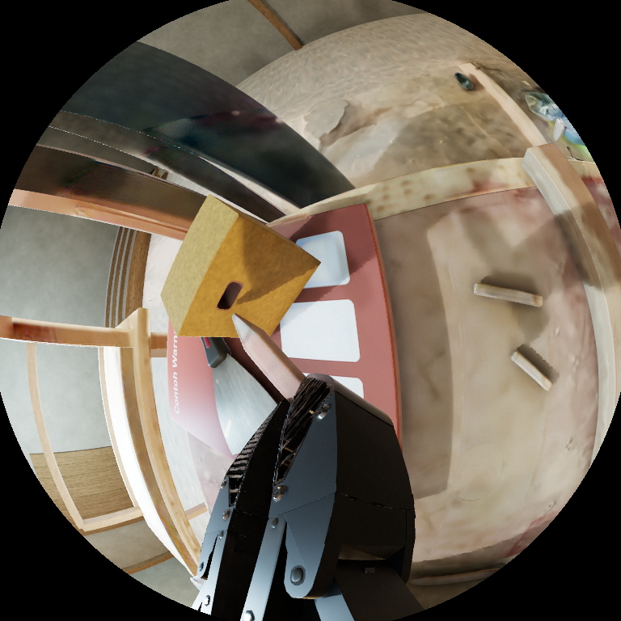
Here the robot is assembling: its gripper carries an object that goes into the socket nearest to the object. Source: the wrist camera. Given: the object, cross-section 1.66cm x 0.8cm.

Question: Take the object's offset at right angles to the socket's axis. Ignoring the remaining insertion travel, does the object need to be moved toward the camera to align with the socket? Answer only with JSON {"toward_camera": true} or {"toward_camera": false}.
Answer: {"toward_camera": true}

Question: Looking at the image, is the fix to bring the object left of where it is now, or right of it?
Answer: The fix is to bring it right.

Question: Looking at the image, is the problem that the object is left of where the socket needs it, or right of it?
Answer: It's left of it.

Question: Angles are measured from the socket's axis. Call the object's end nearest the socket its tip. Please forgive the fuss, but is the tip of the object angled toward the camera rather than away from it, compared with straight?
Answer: Yes

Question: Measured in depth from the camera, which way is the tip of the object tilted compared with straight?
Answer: Toward the camera
